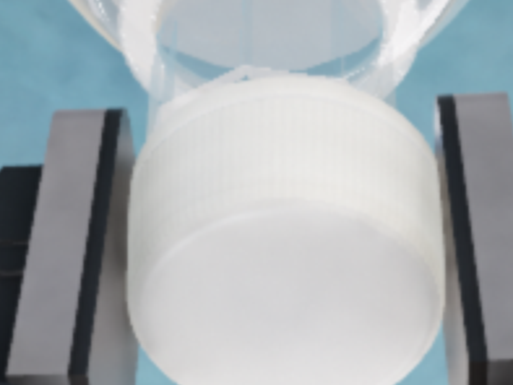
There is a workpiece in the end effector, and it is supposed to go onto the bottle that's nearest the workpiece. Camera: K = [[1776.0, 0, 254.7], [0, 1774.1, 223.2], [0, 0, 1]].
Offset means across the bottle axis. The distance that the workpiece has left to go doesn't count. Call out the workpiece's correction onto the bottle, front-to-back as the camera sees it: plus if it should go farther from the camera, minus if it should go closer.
-2.6 mm
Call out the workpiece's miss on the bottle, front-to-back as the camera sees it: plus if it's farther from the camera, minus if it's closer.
+2.6 mm
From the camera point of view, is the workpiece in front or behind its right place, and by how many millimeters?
Behind, 2.6 mm
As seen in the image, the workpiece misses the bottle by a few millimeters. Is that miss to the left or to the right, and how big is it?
To the right, 1.5 mm
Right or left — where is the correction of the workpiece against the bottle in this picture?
Left
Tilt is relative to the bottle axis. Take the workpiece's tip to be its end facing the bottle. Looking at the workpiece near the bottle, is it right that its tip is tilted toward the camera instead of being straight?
No
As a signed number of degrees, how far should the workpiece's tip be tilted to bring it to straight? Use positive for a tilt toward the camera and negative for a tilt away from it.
+7.4°
